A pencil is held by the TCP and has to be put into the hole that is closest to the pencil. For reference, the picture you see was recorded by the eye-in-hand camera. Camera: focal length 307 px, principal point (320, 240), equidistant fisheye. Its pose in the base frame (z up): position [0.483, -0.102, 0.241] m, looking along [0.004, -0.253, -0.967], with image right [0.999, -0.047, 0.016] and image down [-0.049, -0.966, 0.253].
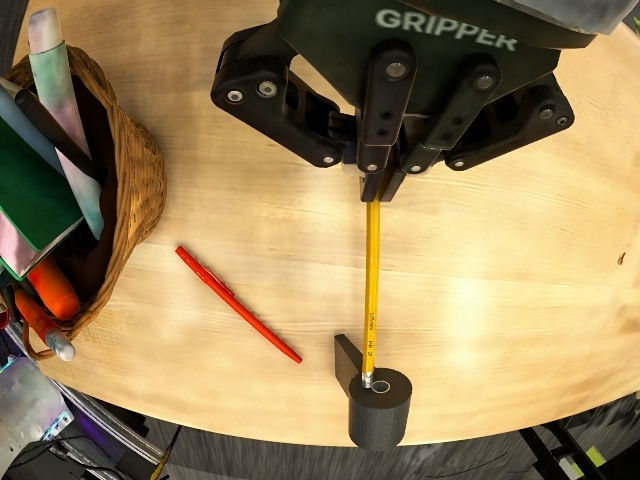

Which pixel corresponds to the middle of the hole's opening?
(380, 386)

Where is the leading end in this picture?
(367, 384)

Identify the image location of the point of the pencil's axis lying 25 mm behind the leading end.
(368, 356)

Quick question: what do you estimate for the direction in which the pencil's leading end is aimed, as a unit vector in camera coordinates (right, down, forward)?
[0.02, 0.98, 0.22]

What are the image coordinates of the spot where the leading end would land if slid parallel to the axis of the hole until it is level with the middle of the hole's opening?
(367, 386)

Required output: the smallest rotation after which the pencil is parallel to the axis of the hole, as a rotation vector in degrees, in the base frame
[2, 0, 1]

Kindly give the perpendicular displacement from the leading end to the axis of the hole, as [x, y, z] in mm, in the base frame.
[9.6, 0.0, 1.6]

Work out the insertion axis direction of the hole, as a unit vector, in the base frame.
[0.00, -1.00, 0.00]

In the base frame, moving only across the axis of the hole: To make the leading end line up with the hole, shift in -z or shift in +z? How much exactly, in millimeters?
1.6 mm +z

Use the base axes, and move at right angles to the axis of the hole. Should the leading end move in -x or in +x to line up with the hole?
+x

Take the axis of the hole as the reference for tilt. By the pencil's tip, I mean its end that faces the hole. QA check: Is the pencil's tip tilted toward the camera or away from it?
The tip is tilted 2° toward the camera.

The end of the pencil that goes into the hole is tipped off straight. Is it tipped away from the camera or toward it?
toward
